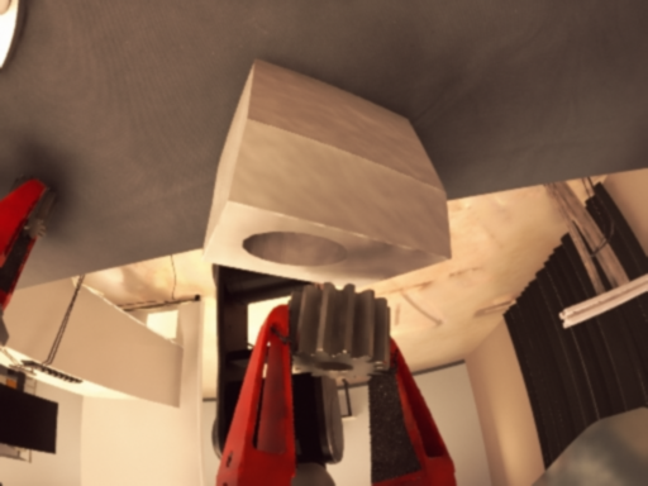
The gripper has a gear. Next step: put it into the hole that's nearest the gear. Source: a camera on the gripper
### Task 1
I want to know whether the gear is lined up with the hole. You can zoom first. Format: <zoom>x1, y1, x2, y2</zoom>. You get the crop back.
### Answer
<zoom>200, 130, 550, 480</zoom>
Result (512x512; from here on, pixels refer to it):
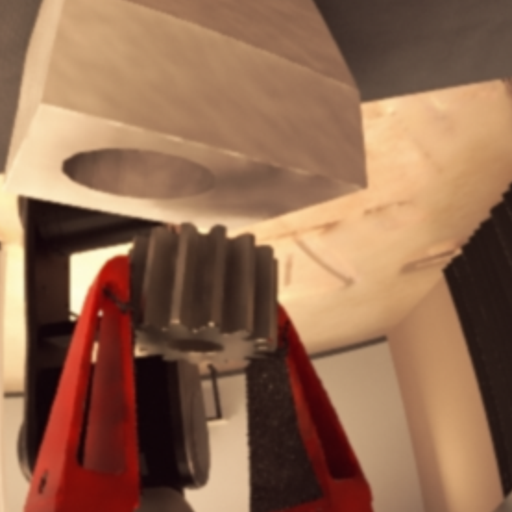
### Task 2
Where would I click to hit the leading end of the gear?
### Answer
(203, 259)
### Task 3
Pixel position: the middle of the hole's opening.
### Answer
(138, 177)
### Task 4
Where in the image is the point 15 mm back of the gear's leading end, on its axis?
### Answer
(198, 309)
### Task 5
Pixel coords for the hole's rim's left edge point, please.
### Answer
(62, 172)
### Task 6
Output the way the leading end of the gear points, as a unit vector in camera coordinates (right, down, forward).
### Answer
[0.10, -0.80, 0.59]
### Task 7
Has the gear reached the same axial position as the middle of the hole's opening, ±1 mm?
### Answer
no
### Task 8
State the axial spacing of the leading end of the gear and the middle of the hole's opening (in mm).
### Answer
20
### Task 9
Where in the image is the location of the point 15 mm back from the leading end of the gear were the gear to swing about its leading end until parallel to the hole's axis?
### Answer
(200, 312)
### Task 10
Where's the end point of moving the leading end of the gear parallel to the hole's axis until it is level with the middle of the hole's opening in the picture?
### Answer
(206, 191)
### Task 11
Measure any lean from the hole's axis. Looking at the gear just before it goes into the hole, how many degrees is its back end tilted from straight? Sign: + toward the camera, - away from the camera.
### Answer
+17°
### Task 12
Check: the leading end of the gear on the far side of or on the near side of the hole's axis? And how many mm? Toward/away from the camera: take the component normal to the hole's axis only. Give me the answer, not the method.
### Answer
8 mm to the far side
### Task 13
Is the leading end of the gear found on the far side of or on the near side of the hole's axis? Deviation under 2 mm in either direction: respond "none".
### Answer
far side
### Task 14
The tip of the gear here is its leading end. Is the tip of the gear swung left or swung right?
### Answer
It's swung right.
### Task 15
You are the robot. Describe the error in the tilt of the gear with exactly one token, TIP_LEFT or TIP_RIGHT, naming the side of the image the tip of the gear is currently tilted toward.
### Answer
TIP_RIGHT
